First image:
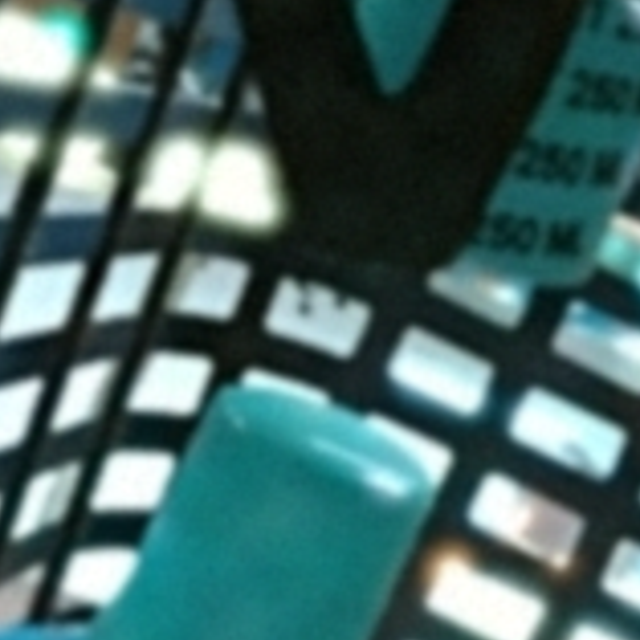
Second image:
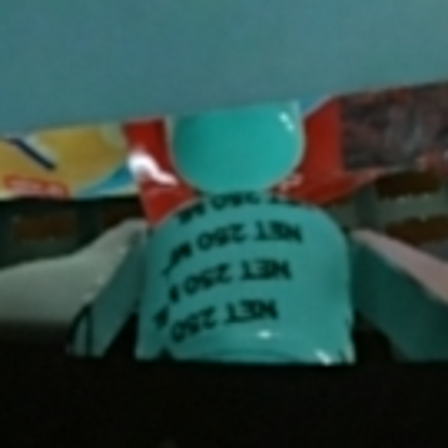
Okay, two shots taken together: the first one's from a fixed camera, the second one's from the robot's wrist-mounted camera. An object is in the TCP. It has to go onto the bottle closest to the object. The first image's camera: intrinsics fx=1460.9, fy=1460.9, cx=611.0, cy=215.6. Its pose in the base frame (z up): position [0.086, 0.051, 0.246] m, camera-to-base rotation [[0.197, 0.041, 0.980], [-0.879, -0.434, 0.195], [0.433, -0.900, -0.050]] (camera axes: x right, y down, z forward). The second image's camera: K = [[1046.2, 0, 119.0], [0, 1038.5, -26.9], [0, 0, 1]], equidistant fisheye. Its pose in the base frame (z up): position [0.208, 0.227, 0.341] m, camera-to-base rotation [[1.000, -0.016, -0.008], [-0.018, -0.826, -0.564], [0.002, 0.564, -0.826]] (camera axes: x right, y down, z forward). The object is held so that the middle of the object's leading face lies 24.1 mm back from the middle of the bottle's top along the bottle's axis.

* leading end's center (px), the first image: (432, 220)
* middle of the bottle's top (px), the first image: (331, 434)
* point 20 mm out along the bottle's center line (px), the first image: (415, 257)
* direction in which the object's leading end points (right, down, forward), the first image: [-0.41, 0.90, 0.14]
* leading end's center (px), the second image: (246, 255)
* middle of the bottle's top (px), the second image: (237, 152)
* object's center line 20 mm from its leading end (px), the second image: (244, 353)
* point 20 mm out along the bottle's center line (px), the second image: (247, 235)
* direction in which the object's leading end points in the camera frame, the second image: [0.09, -0.56, 0.82]
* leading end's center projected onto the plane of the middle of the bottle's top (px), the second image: (233, 153)
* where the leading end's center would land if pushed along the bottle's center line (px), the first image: (330, 435)
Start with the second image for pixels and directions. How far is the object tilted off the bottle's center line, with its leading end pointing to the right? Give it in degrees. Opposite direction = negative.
5.3
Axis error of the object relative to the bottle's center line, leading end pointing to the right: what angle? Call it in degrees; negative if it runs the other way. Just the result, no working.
5.3
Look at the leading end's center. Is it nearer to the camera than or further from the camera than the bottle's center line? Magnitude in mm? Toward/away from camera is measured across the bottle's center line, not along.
further, 0.1 mm
